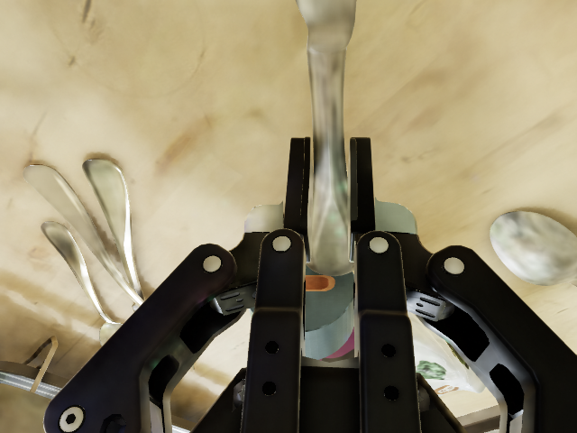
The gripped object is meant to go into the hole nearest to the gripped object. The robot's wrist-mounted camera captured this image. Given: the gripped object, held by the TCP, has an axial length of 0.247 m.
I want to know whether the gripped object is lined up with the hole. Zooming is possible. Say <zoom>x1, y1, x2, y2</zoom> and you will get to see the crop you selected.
<zoom>220, 80, 490, 350</zoom>
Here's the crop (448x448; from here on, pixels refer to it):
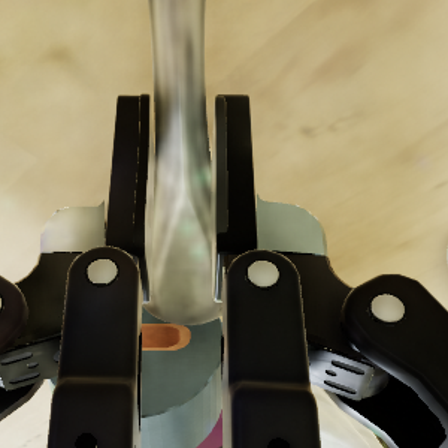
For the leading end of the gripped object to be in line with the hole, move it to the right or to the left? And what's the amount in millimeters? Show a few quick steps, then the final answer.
Leading end at (188, 321), hole at (132, 336)
Gap along the axis ≈ 8.8 mm
Pushed straight in, it lands at (188, 340)
Its miss has a component of 56.4 px to the right
Scale that way ≈ 3.36 px/mm
Offset = 56.4 / 3.36 = 16.8 mm
Final answer: left, 16.8 mm
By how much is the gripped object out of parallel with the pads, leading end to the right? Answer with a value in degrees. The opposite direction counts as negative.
2
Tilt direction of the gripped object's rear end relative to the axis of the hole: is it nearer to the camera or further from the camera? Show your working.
If it were straight, the gripped object would be seen about 39° from end-on
It's seen about 33° from end-on
Its rear end leans 39 - 33 = 6° nearer to the camera, so its leading end points further from the camera
Final answer: nearer
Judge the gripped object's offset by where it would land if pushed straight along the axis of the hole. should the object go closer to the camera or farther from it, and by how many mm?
farther from the camera, 2.8 mm
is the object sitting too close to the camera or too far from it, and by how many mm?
too close to the camera, 2.8 mm
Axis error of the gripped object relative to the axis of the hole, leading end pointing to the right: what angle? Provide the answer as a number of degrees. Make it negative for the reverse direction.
0
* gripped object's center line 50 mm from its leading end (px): (183, 206)
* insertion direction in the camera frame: [0.09, 0.72, 0.69]
